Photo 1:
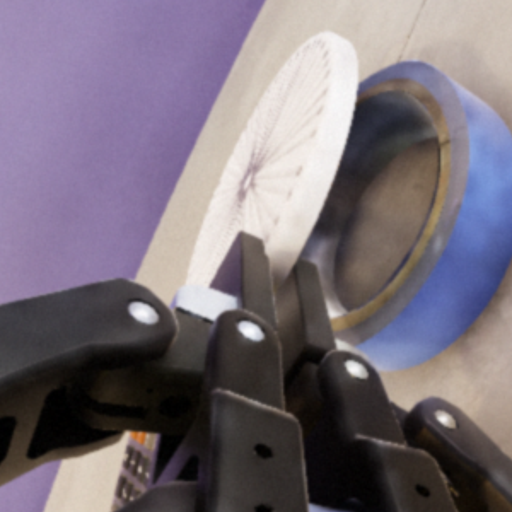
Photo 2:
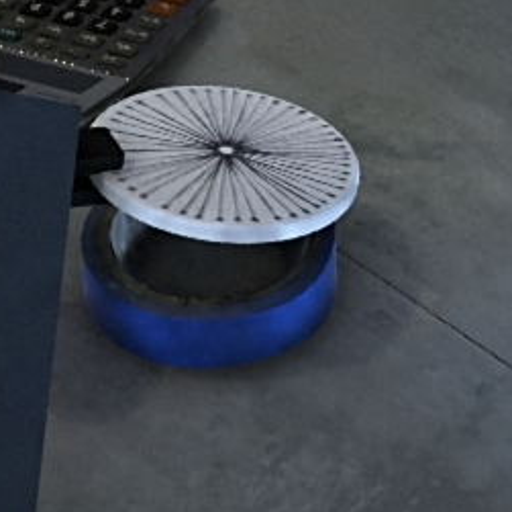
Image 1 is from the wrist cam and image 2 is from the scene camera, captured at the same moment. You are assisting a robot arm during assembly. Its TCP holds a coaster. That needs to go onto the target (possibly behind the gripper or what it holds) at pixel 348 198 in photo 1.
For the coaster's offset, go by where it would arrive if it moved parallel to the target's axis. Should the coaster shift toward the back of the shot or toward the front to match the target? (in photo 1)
Toward the front
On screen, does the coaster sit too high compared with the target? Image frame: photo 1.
No
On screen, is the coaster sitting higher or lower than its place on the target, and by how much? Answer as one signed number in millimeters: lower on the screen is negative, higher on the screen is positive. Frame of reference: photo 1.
-8.5 mm
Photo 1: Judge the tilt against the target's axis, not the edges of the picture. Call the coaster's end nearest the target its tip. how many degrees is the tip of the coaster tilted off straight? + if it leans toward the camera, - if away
+10°
